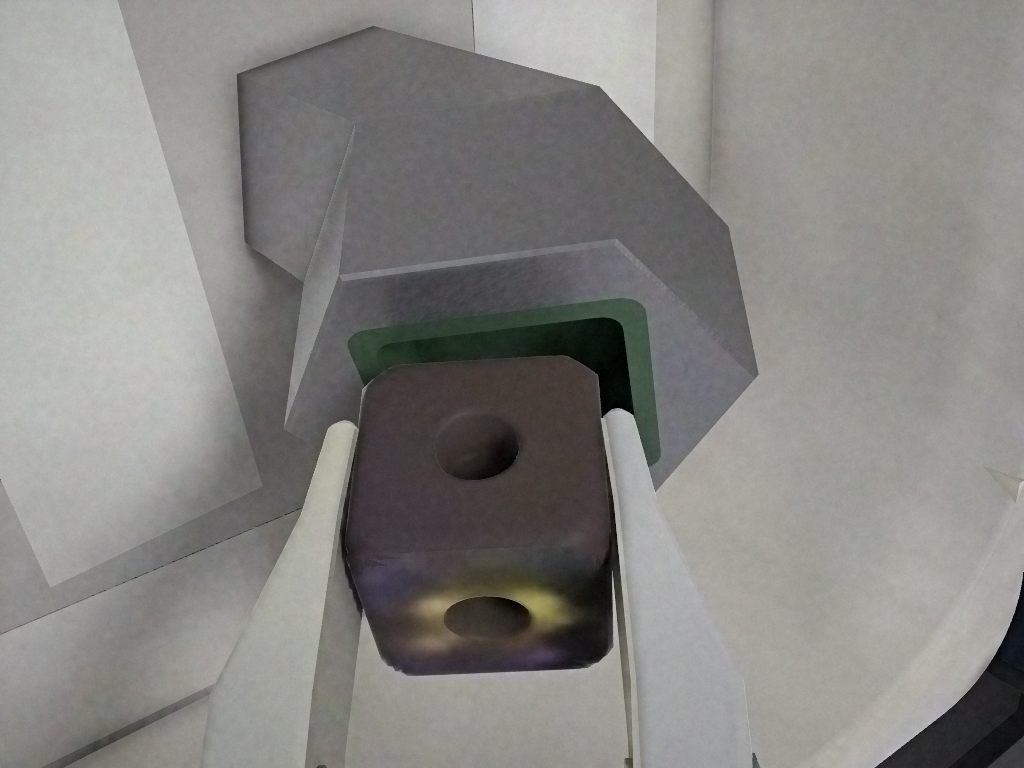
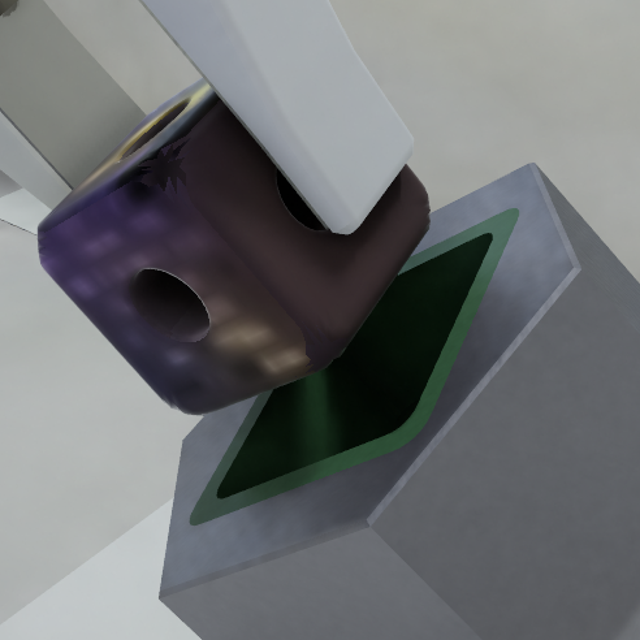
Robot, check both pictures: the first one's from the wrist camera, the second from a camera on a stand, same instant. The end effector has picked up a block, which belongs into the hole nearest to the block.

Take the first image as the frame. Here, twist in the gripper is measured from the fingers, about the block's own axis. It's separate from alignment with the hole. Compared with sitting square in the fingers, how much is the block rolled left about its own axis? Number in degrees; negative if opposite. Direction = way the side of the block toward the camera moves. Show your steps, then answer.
Across its leading end, its midline runs from [383, 432] to [596, 420]
Square in the fingers, that would run from [383, 431] to [596, 421]
So it's rolled about 1° left
So: 1

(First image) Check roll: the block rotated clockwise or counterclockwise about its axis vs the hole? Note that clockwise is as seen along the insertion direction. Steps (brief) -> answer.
Across its leading end, its midline runs from [383, 432] to [596, 420]
Matched to the hole, that would run from [385, 438] to [595, 414]
So it's rolled about 5° clockwise
So: Clockwise

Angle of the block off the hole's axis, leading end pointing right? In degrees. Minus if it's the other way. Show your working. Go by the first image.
Leading end at [489, 426]
30 mm back along its center line: [487, 593]
If it were straight, that would be at [490, 600]
The difference has a component of 2.6 px left
At about 7.18 px/mm, that's 2.6 / 7.18 = 0.4 mm
Its back end leans asin(0.4 / 30) = 1° that way, so its leading end points right
So: 1

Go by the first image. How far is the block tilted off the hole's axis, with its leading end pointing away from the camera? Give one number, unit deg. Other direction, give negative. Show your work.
Leading end at [489, 426]
30 mm back along its center line: [487, 593]
If it were straight, that would be at [490, 600]
The difference has a component of 6.7 px toward the camera
At about 3.33 px/mm, that's 6.7 / 3.33 = 2.0 mm
Its back end leans asin(2.0 / 30) = 4° that way, so its leading end points away from the camera
So: 4

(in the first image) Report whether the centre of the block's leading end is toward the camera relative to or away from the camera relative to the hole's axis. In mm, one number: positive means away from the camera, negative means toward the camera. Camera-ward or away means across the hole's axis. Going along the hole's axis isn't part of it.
-3.3
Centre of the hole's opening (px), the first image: [515, 405]
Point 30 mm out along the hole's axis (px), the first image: [519, 569]
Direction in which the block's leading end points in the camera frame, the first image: [-0.01, -0.74, 0.67]
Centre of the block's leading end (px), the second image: [316, 319]
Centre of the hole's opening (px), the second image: [355, 363]
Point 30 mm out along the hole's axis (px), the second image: [205, 206]
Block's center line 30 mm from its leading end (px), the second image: [174, 154]
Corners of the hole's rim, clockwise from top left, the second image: [315, 314], [498, 226], [407, 426], [209, 504]
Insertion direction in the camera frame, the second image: [0.65, 0.72, 0.26]
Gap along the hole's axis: 6.5 mm
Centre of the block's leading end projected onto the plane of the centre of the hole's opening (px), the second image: [348, 352]
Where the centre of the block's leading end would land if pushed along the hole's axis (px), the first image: [489, 393]

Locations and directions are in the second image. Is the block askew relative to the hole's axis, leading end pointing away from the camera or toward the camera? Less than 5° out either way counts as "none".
none

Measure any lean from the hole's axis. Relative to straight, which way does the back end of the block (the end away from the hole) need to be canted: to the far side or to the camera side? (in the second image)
Camera side
